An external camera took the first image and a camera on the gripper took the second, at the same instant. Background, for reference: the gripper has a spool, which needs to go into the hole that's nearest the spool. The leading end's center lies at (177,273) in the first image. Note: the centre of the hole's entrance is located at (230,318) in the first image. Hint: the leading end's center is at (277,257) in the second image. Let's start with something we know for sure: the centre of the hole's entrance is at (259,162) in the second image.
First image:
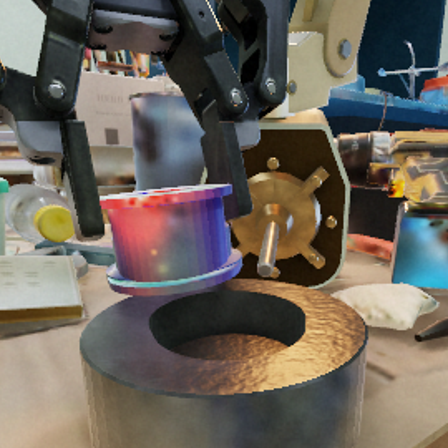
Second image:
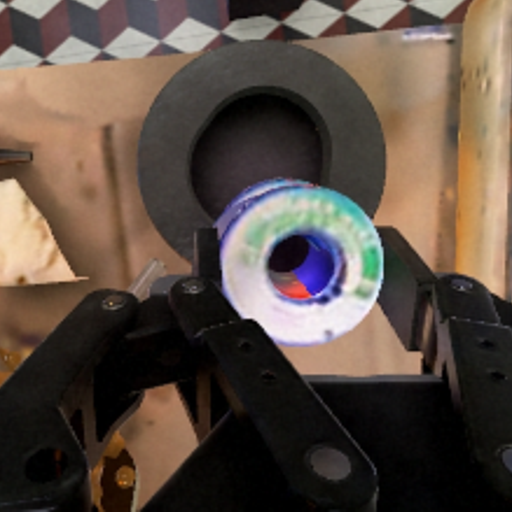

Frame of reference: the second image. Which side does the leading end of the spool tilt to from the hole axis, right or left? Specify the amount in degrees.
left, 4.8°

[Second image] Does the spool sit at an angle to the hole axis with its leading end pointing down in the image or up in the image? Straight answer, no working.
up

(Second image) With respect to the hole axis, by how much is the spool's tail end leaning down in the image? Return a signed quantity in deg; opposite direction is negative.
4.5

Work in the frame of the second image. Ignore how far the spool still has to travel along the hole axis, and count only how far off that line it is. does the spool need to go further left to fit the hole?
yes

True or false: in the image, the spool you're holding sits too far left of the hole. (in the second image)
False

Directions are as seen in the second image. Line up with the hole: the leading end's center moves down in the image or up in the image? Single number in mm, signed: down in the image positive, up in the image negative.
-35.0
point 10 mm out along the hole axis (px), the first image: (229,291)
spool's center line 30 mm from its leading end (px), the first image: (165,199)
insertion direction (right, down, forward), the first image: [-0.02, 0.96, 0.27]
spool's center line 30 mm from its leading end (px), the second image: (293,280)
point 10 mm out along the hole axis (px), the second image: (261,162)
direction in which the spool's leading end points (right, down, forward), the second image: [-0.02, -0.08, 1.00]
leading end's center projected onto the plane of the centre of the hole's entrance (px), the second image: (275,253)
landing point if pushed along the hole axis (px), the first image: (178,292)
